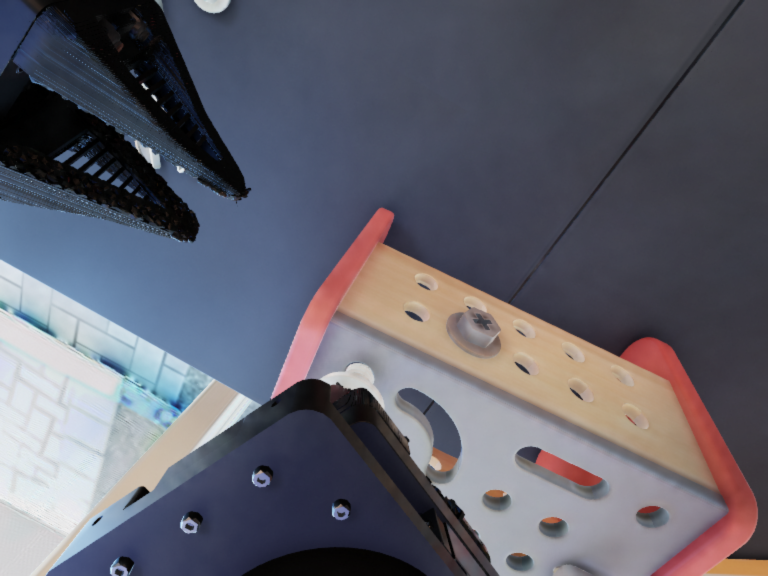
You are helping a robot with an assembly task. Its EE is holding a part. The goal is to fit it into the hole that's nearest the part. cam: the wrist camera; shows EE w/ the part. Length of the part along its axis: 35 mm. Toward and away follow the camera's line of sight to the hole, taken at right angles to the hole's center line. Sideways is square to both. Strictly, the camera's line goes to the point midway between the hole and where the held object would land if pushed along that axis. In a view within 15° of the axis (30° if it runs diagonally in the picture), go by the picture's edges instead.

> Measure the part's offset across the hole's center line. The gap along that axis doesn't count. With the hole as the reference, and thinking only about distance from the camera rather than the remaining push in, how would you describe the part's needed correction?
Further from the camera
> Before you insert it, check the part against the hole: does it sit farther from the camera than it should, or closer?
Closer
